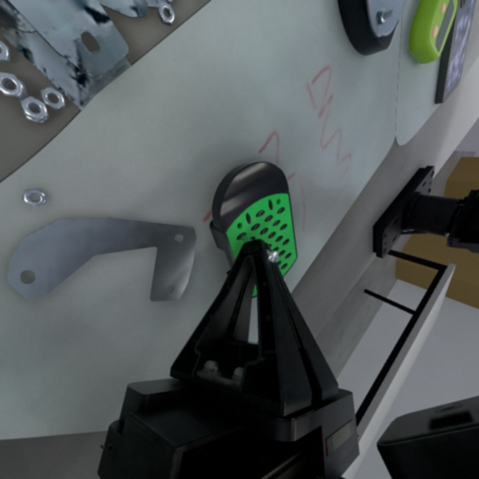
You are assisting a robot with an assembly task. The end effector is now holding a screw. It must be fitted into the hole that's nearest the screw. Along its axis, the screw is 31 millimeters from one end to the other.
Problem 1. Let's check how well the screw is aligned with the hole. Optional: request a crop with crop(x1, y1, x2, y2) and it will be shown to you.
crop(190, 190, 290, 290)
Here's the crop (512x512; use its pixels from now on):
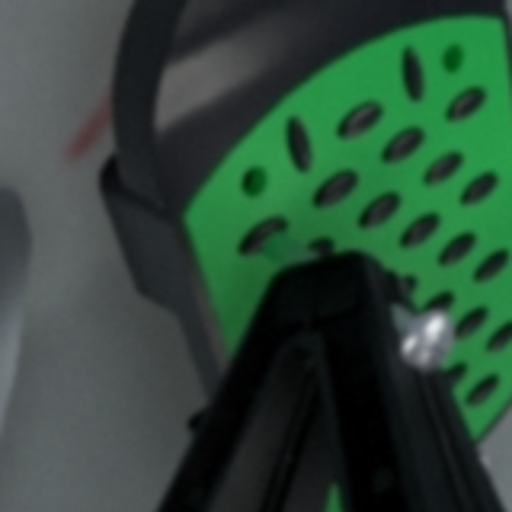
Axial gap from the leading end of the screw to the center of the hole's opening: 4.5 mm
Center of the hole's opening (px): (254, 182)
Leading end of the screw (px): (275, 245)
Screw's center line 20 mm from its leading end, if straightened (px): (380, 294)

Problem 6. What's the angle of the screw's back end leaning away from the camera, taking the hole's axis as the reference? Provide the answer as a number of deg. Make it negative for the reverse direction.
-1
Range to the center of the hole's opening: 14.3 cm

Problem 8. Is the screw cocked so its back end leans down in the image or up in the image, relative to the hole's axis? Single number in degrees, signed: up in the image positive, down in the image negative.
-5
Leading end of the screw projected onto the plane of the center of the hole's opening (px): (254, 235)

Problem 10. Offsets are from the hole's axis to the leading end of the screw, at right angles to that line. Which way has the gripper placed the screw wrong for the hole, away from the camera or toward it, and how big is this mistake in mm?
Away from the camera, 3.7 mm.

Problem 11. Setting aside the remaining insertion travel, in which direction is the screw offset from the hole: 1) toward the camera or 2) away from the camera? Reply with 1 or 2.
2
